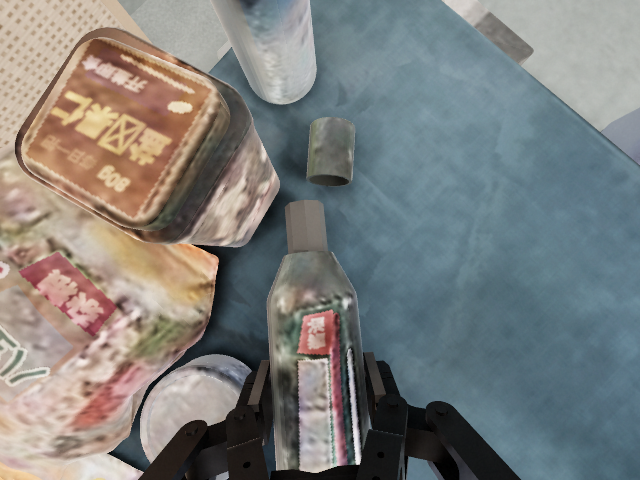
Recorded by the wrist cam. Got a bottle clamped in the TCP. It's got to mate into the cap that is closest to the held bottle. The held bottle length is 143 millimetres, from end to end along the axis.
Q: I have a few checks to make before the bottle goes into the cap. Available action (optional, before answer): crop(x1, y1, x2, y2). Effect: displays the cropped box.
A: crop(180, 80, 430, 330)
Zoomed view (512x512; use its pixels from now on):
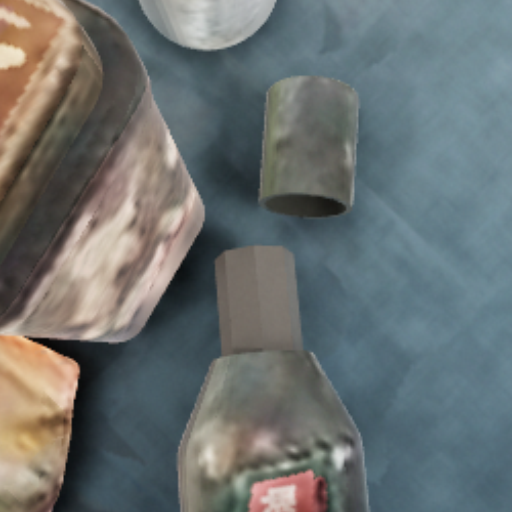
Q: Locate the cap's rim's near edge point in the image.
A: [307, 195]
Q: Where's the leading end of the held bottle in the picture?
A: [254, 256]
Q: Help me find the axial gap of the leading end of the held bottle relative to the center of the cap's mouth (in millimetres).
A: 16.4
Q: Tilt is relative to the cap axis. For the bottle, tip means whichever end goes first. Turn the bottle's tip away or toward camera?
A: toward
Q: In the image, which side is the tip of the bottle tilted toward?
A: Left
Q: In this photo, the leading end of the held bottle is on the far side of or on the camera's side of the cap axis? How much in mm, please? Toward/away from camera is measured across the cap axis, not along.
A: Hard to tell from this view: somewhere between 10.0 mm to the camera's side and 0.0 mm. I'd look again from closer, or from another side.
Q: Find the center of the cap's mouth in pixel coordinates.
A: [305, 206]
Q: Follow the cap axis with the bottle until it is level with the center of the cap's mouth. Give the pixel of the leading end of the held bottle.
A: [258, 200]
